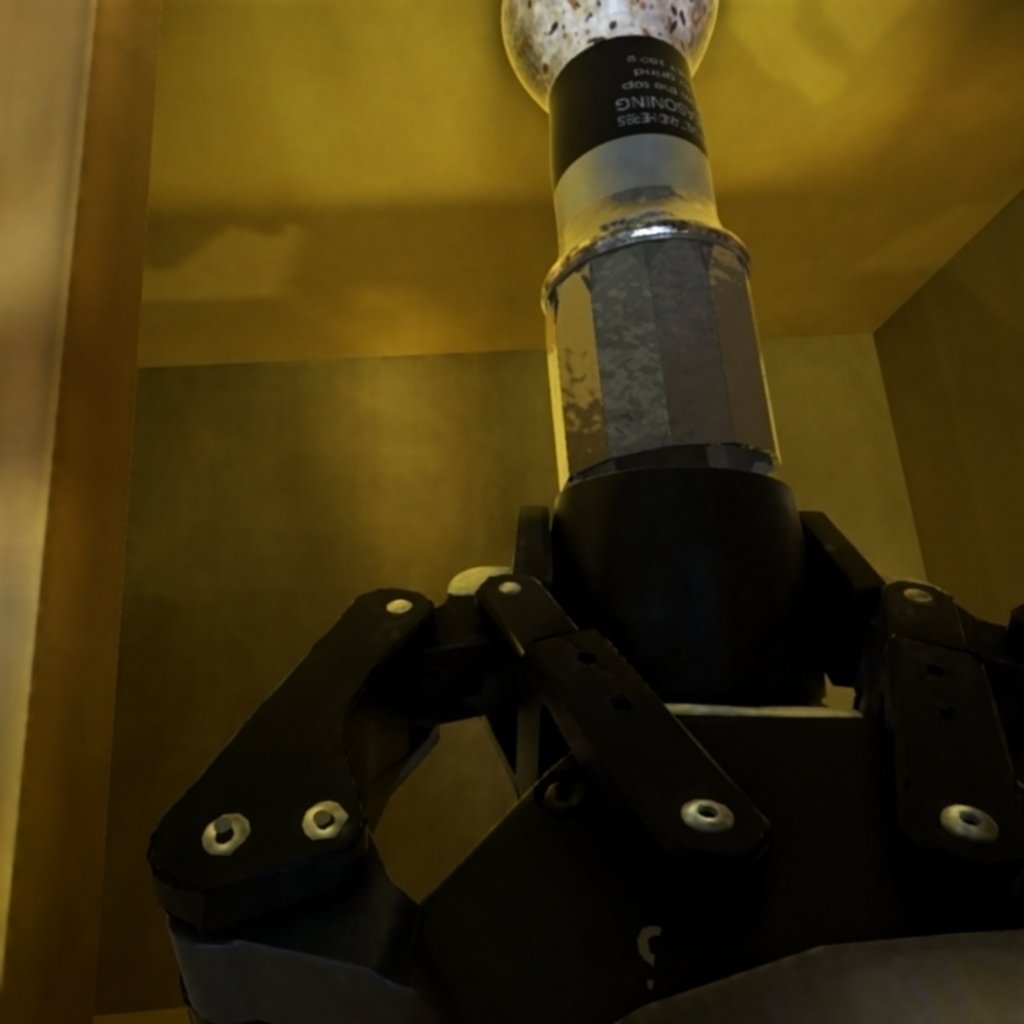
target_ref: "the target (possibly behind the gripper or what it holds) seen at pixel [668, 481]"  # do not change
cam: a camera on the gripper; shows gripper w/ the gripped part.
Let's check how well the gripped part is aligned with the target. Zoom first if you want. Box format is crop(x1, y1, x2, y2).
crop(530, 400, 930, 800)
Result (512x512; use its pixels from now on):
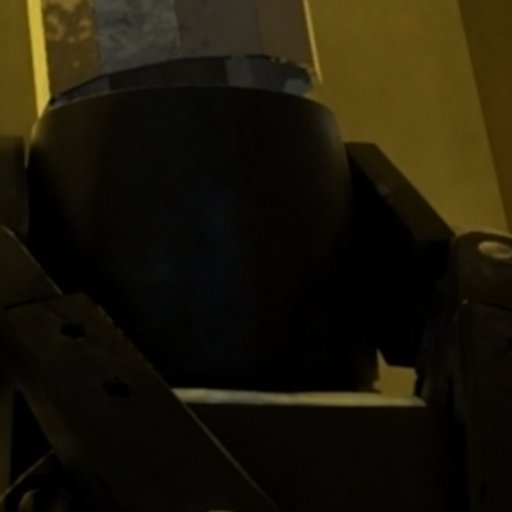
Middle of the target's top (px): (176, 104)
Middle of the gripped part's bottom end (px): (179, 126)
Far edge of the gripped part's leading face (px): (184, 158)
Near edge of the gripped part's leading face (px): (174, 83)
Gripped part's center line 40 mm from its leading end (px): (186, 363)
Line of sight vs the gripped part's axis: 75.6°
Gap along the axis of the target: 5.8 mm
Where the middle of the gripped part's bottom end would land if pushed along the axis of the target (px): (175, 94)
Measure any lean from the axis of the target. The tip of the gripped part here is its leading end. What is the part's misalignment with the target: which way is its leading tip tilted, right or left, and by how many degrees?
Right, 5.6 degrees
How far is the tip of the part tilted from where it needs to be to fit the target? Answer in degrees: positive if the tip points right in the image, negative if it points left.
+5.6°
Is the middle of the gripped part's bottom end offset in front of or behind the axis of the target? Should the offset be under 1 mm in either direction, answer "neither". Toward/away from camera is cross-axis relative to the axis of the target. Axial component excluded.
In front
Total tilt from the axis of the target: 5.6°
